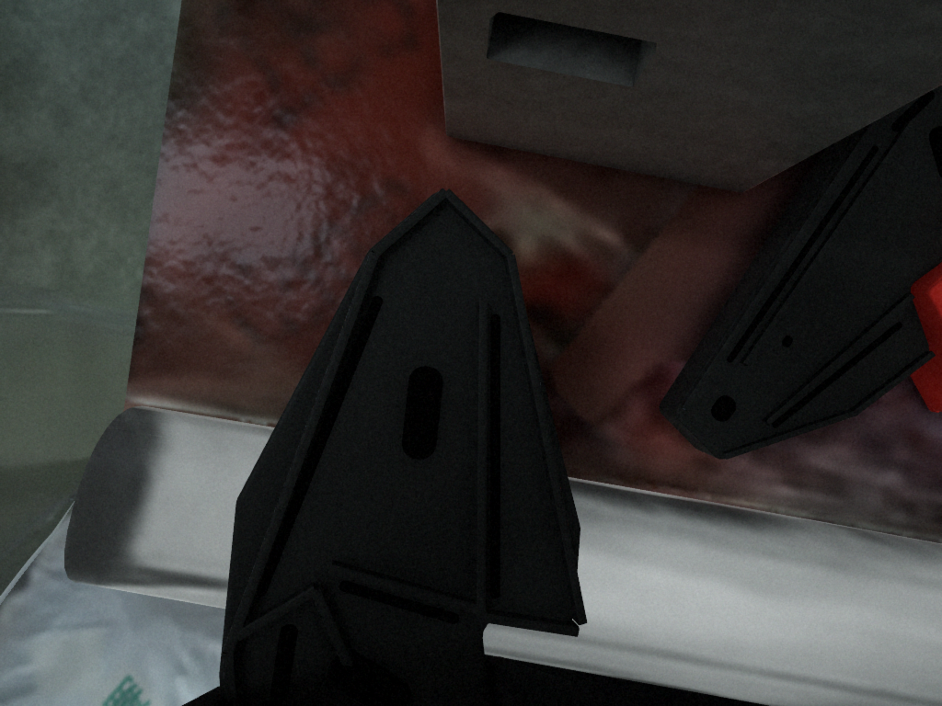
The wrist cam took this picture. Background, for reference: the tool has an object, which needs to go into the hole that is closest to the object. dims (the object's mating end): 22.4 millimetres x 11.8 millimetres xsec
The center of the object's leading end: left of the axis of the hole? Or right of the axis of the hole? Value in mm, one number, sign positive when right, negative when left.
-13.6
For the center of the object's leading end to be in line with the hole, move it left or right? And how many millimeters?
Right, 13.6 mm
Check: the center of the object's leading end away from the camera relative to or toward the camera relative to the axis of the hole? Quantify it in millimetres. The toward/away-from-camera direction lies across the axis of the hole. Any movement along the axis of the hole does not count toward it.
Toward, 3.2 mm
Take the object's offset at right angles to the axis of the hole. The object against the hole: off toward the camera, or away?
toward the camera
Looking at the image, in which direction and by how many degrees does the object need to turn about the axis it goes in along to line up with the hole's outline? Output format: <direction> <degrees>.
counterclockwise 10
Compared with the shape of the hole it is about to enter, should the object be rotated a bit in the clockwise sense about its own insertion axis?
No
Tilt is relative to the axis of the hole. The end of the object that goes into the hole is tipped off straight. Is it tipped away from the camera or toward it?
away
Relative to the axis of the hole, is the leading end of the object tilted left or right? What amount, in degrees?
Left, 6 deg
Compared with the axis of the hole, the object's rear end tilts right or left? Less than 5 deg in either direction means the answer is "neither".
Right
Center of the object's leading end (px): (441, 200)
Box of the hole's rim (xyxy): [486, 10, 661, 87]
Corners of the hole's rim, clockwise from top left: (490, 10), (661, 43), (632, 87), (486, 58)
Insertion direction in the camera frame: [0.18, -0.98, -0.01]
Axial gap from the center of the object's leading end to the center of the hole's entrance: 25.1 mm
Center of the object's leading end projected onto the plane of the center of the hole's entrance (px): (474, 20)
